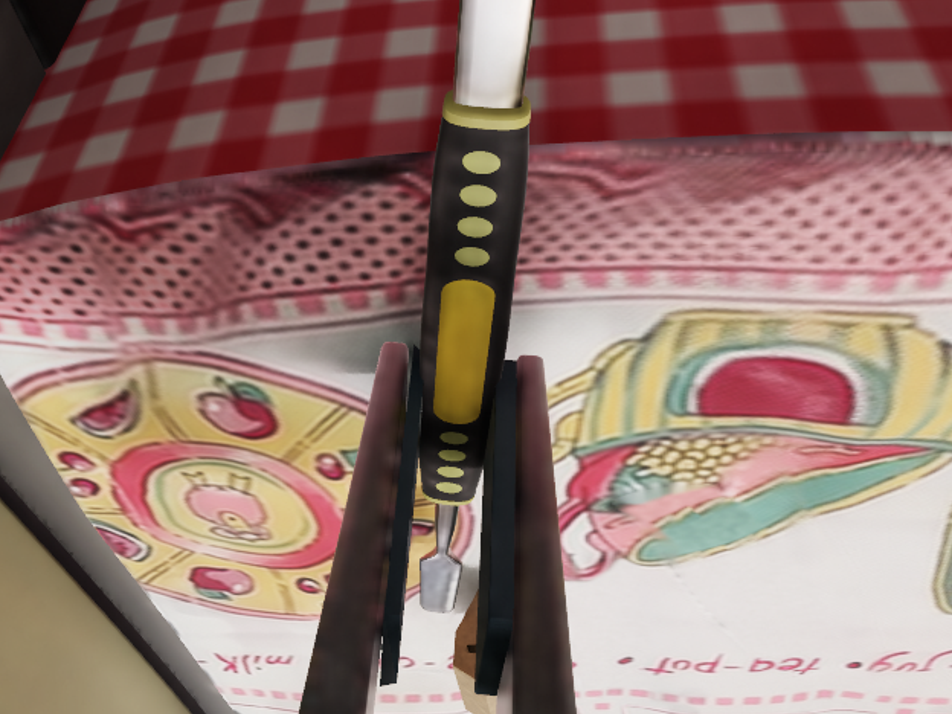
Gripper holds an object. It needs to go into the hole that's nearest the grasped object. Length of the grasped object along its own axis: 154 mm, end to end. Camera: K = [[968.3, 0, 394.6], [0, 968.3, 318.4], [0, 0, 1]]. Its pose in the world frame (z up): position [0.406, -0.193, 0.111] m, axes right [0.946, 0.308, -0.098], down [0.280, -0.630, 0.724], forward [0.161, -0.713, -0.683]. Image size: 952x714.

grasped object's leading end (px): (436, 612)
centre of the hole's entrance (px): (484, 649)
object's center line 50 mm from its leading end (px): (450, 477)
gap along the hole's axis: 11.6 mm
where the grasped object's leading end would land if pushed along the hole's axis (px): (443, 637)
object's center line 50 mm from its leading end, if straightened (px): (395, 475)
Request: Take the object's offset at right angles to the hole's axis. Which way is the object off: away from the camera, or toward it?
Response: away
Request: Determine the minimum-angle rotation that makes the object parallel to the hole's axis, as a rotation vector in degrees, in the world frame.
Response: [0, 0, 11]
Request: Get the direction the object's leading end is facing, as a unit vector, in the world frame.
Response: [0.29, -0.96, 0.00]
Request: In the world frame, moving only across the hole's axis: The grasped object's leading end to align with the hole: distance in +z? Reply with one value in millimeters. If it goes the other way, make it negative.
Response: 2.6
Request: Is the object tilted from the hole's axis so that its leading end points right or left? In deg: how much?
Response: left, 10.4 deg
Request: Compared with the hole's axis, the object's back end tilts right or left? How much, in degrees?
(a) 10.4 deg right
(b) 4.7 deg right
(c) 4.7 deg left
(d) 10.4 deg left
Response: a
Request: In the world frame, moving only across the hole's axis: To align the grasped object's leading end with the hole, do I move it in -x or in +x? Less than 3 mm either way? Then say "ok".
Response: +x
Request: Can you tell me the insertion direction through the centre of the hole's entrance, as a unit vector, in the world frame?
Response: [0.47, -0.88, 0.00]
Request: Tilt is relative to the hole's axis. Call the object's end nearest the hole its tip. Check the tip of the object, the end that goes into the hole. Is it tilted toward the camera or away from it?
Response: Away from it
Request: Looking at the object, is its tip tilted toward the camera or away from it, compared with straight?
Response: away
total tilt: 10.9 deg
